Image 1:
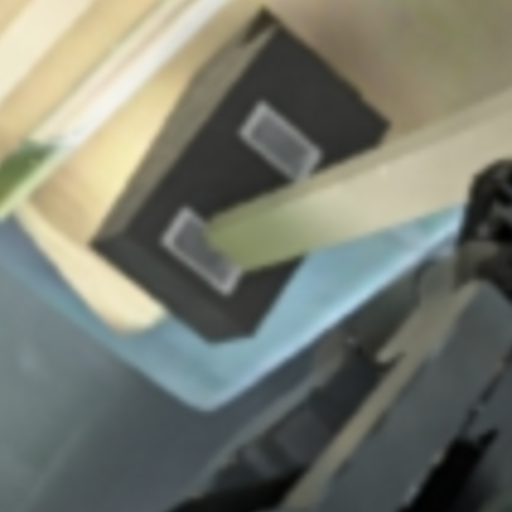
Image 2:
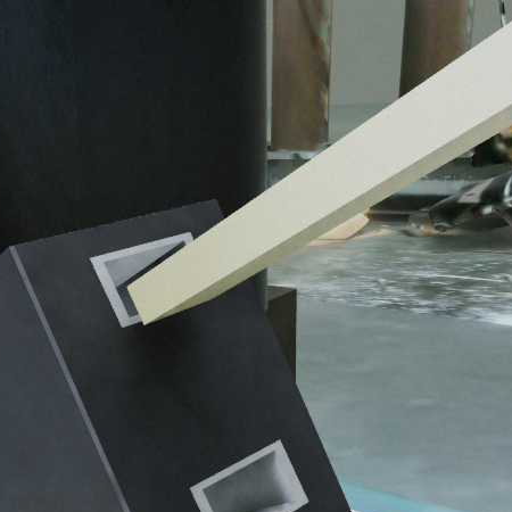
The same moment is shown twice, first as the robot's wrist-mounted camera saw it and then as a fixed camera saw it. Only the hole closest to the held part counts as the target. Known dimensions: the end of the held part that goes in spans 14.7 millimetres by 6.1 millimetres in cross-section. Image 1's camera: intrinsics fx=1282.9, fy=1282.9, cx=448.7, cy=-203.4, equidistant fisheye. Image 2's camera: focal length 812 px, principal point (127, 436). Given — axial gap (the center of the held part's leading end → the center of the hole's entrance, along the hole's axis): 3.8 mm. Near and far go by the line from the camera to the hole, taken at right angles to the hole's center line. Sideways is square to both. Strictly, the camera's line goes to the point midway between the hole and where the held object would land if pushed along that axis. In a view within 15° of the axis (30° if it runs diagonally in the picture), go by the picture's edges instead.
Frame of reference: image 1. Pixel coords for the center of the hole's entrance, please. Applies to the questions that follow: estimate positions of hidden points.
(205, 251)
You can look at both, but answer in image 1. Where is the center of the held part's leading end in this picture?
(227, 244)
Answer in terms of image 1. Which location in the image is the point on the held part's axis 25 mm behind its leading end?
(268, 230)
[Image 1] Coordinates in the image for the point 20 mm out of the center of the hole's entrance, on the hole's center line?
(237, 240)
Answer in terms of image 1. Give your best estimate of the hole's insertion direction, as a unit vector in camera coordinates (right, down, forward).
[-0.53, 0.43, 0.73]
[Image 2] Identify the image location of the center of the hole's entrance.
(157, 277)
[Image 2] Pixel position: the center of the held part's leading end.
(169, 294)
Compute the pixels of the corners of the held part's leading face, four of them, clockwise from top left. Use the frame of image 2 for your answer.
(125, 287), (193, 264), (209, 300), (142, 325)
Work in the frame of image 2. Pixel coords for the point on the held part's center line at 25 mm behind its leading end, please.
(287, 219)
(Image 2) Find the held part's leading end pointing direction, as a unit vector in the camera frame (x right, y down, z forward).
[-0.55, 0.23, 0.80]
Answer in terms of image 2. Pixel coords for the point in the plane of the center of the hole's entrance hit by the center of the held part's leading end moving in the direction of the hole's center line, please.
(154, 303)
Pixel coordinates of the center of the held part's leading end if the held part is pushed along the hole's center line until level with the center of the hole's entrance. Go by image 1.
(222, 246)
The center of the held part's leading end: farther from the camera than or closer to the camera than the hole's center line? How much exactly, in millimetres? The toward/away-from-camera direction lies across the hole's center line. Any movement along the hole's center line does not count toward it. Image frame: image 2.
3.5 mm closer
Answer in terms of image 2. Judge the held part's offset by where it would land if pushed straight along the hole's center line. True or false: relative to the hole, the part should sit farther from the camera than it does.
True
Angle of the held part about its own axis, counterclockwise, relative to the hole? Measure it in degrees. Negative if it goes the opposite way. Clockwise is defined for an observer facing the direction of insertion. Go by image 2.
1.5
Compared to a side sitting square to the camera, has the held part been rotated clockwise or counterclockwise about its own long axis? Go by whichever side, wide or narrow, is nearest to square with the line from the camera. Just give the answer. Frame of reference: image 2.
Clockwise
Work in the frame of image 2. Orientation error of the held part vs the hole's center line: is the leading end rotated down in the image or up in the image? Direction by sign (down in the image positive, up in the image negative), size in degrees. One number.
0.2
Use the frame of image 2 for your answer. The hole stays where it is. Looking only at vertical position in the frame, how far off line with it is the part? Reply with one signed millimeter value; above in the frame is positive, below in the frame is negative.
-3.1 mm
